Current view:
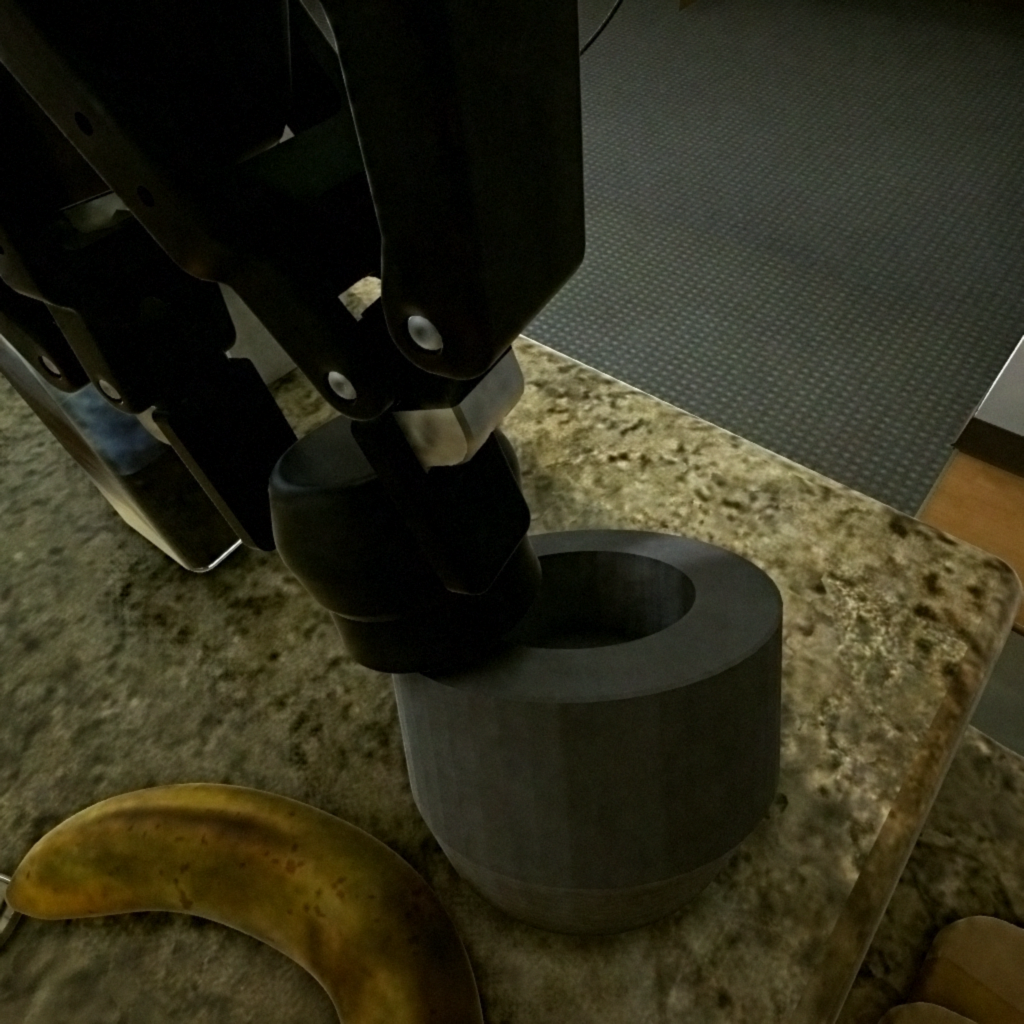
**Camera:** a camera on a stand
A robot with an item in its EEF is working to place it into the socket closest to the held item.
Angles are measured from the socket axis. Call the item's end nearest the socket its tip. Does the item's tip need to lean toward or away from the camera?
It needs to lean toward the camera.
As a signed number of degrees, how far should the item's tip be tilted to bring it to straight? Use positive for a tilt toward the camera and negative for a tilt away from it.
+13°
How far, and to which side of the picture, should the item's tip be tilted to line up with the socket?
11° to the left
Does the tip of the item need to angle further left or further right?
Further left
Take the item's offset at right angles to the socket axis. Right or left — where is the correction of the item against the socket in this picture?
Right
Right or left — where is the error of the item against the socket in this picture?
Left
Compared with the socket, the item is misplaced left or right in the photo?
Left
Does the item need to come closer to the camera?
No.
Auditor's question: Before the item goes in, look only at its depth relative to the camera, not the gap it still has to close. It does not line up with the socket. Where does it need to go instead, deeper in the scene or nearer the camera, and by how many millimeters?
Deeper in the scene, 12 mm
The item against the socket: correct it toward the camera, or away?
away
